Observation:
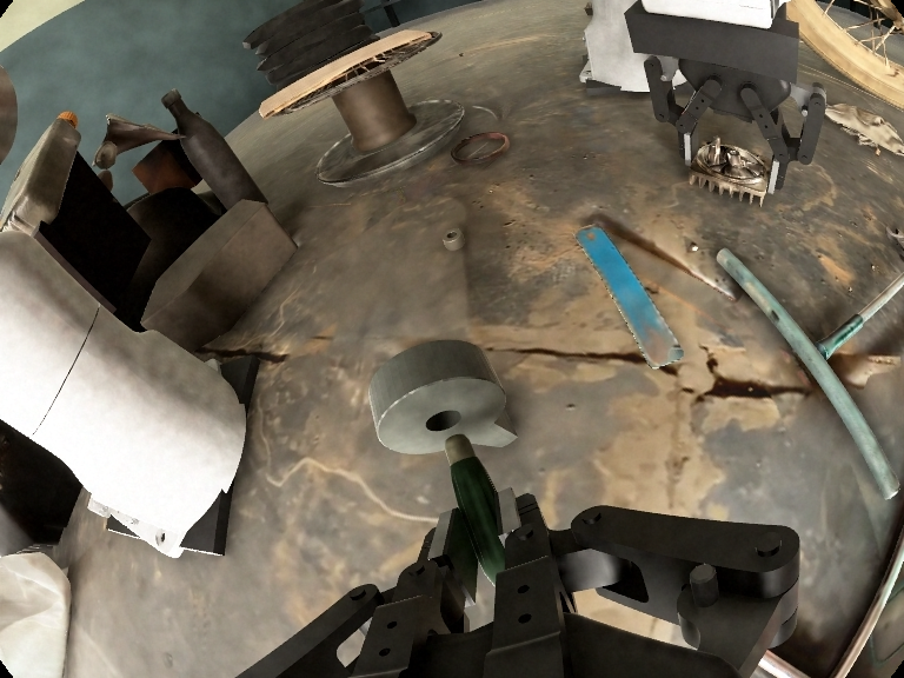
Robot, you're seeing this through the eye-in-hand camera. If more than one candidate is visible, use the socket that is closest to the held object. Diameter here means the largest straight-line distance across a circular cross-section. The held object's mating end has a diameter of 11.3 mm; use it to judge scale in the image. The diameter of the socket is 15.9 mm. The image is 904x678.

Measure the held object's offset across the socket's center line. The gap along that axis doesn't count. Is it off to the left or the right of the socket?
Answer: right
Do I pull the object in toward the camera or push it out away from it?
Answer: Pull it in toward the camera, 2.0 mm.
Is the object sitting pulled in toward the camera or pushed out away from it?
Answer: Pushed out away from the camera, 2.0 mm.
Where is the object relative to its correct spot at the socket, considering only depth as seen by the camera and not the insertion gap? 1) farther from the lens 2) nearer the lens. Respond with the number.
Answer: 1
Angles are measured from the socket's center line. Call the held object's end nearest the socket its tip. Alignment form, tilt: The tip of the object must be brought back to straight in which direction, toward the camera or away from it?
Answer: The tip must be brought back 7° away from the camera.
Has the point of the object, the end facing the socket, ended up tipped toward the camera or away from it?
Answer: Toward the camera
